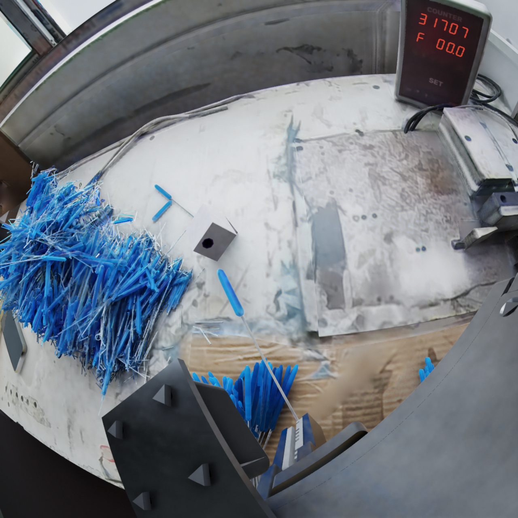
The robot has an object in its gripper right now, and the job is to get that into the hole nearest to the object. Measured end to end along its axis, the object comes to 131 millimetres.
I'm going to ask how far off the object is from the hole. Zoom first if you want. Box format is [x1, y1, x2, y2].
[160, 190, 260, 290]
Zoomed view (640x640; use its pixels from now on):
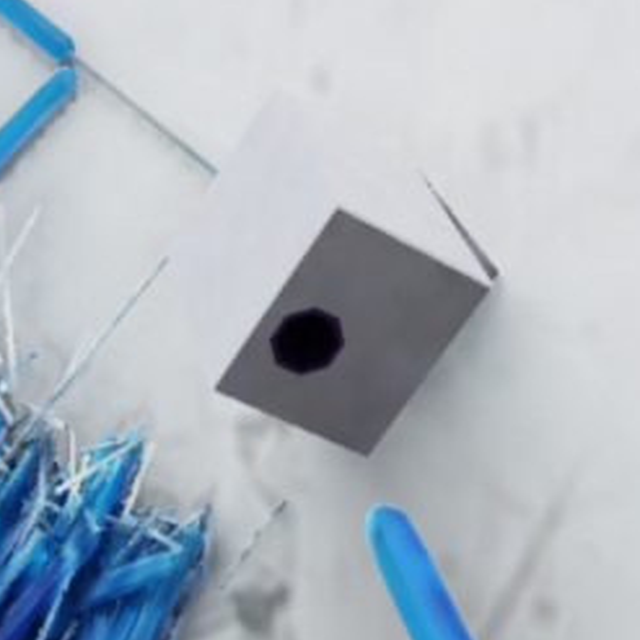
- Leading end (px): (379, 512)
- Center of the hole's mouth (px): (307, 341)
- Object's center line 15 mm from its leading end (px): (422, 601)
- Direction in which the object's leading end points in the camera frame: [-0.42, -0.65, 0.63]
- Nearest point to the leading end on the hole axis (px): (362, 467)
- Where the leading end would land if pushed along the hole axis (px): (322, 384)
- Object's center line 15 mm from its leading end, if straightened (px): (414, 589)

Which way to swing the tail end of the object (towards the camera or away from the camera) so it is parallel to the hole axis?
Towards

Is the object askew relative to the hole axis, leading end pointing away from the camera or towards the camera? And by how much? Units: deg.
Towards, 9°

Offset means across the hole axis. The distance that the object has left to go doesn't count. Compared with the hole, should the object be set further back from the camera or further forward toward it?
Further forward

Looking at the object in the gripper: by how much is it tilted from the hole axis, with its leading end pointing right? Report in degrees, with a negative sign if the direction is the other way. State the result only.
-1
